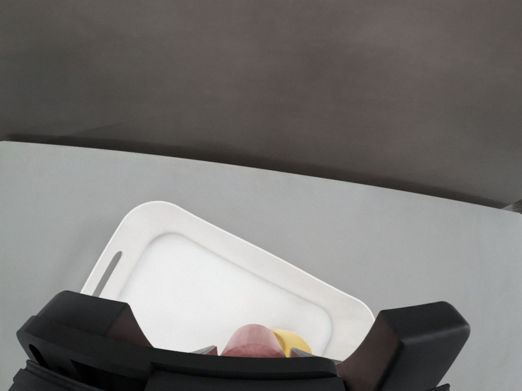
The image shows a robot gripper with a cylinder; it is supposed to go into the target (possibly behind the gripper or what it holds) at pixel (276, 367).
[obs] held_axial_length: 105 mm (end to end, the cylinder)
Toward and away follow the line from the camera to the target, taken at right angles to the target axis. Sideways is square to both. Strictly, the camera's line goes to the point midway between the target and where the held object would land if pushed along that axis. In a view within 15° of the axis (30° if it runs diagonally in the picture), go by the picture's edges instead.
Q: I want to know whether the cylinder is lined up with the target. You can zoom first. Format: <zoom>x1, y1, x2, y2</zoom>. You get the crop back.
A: <zoom>160, 161, 390, 391</zoom>
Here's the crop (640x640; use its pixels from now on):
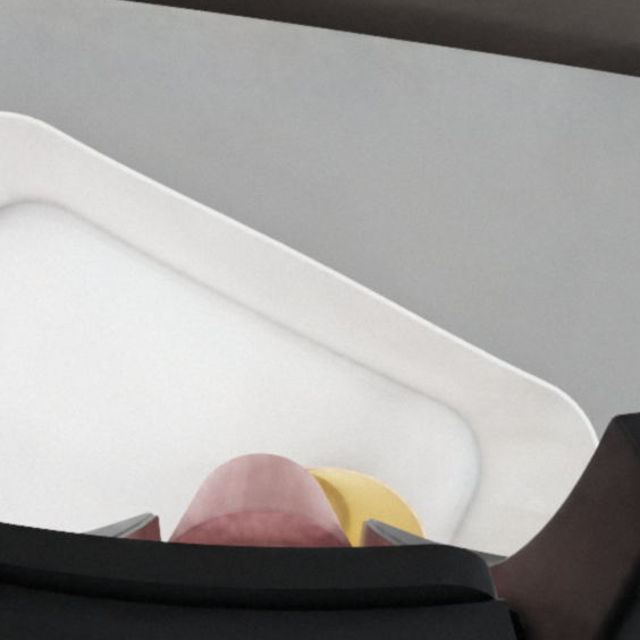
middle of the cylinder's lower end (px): [260, 517]
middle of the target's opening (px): [324, 573]
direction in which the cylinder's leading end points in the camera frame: [-0.02, 0.37, 0.93]
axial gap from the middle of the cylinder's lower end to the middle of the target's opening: 7 mm
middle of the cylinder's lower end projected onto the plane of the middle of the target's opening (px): [258, 513]
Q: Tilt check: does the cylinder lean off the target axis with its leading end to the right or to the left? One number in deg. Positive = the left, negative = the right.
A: -6
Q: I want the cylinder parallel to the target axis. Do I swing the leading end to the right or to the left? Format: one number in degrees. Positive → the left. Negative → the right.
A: 6
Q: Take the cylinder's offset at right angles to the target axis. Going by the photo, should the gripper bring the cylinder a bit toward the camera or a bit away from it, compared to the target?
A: A bit away from the camera, 31 mm.
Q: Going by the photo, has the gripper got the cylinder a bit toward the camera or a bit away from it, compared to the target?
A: A bit toward the camera, 31 mm.
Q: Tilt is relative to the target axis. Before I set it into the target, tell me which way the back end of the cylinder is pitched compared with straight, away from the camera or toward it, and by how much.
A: Toward the camera by 5°
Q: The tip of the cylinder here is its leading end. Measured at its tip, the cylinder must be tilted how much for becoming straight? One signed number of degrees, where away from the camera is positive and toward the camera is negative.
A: -5°
